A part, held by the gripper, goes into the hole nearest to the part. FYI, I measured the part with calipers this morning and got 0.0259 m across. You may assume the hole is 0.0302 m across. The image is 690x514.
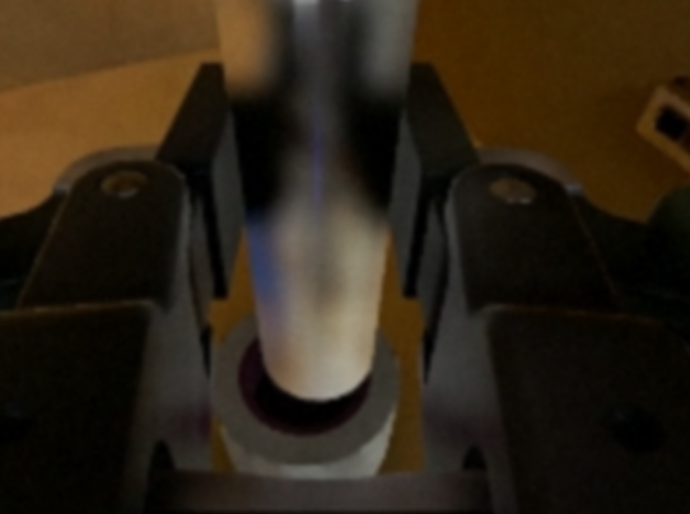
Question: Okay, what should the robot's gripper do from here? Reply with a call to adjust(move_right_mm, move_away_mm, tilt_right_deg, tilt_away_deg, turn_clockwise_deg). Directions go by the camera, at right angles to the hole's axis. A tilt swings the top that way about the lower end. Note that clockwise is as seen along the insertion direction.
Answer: adjust(-3.5, 4.2, 0, -4, 0)
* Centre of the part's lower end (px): (317, 354)
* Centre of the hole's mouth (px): (304, 372)
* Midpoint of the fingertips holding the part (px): (317, 120)
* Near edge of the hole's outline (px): (305, 426)
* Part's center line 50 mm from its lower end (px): (317, 186)
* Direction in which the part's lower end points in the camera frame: [0.01, 0.69, 0.73]
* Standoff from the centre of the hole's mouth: 16 mm
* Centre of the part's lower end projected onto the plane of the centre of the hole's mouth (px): (318, 385)
